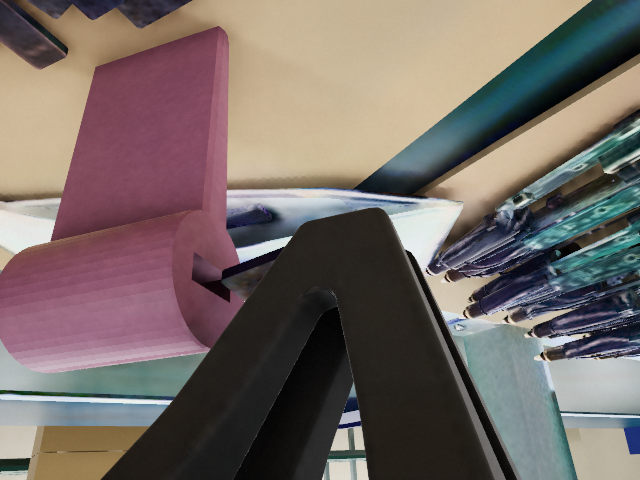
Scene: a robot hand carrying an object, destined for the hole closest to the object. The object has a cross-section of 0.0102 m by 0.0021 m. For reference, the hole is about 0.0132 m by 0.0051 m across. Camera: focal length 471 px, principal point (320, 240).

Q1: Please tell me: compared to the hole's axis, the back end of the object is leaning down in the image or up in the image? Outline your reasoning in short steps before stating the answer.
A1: Leading end at (237, 290)
10 mm back along its center line: (284, 273)
If it were straight, that would be at (288, 281)
The difference has a component of 9.0 px up in the image
At about 5.74 px/mm, that's 9.0 / 5.74 = 1.6 mm
Its back end leans asin(1.6 / 10) = 9° that way, so its leading end points down in the image
Answer: up

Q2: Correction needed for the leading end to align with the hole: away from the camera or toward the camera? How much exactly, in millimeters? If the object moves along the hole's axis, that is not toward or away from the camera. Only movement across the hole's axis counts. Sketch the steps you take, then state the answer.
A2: Leading end at (237, 290), hole at (212, 278)
Gap along the axis ≈ 3.1 mm
Pushed straight in, it lands at (221, 292)
Its miss has a component of 6.5 px away from the camera
Scale that way ≈ 2.69 px/mm
Offset = 6.5 / 2.69 = 2.4 mm
Answer: toward, 2.4 mm

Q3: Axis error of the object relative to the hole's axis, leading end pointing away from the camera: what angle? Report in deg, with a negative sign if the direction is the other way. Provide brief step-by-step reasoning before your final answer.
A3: If it were straight, the object would be seen about 64° from end-on
It's seen about 58° from end-on
Its back end leans 64 - 58 = 6° toward the camera, so its leading end points away from the camera
Answer: 6

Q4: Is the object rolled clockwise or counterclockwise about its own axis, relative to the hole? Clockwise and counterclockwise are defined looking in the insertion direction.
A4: clockwise

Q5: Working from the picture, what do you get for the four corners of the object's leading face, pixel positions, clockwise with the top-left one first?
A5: (220, 271), (253, 298), (252, 307), (218, 280)

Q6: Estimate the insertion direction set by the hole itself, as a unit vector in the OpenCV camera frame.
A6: [-0.95, 0.18, 0.26]

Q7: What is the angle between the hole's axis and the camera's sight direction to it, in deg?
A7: 61°
